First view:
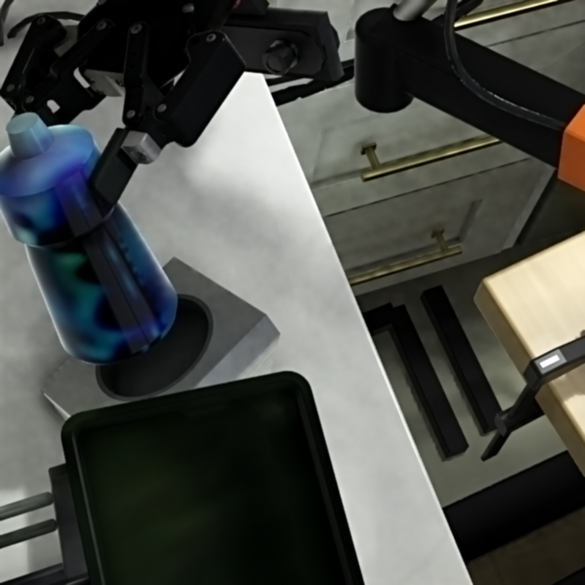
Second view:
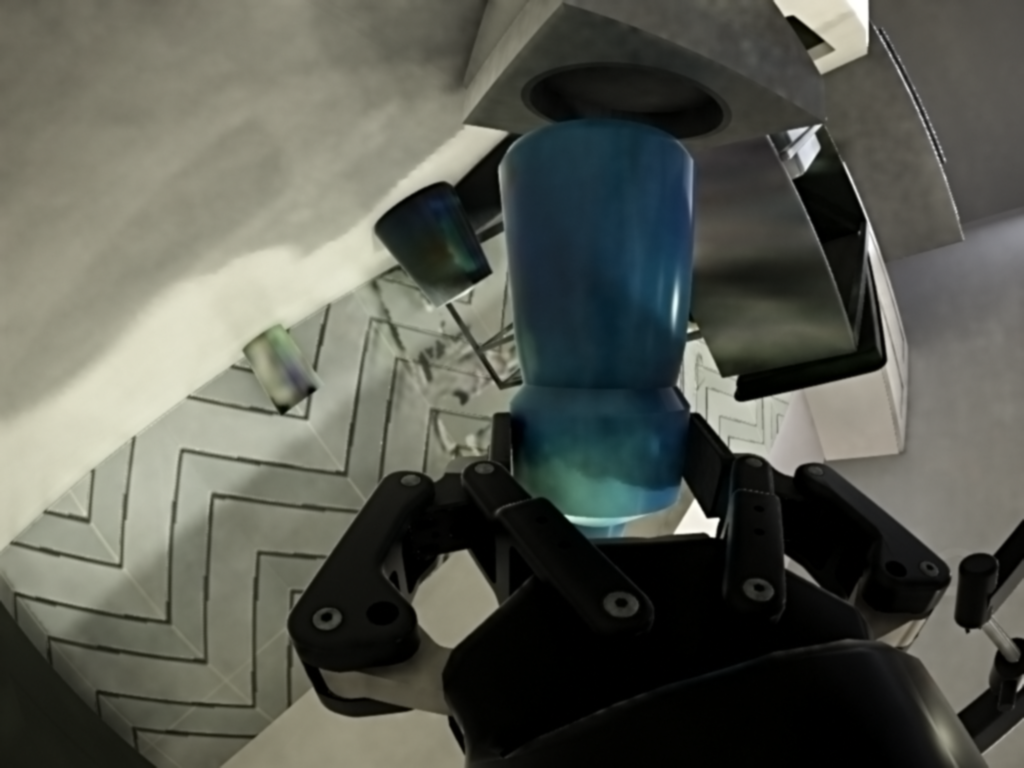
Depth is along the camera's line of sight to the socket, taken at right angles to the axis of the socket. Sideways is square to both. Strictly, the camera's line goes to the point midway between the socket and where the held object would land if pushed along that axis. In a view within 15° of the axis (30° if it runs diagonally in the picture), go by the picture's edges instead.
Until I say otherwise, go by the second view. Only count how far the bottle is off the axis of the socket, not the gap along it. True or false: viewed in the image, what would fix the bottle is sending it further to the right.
True
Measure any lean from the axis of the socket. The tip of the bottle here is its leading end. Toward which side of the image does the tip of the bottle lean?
Left
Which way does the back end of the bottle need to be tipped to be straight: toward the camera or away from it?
The back end needs to be tipped away from the camera.
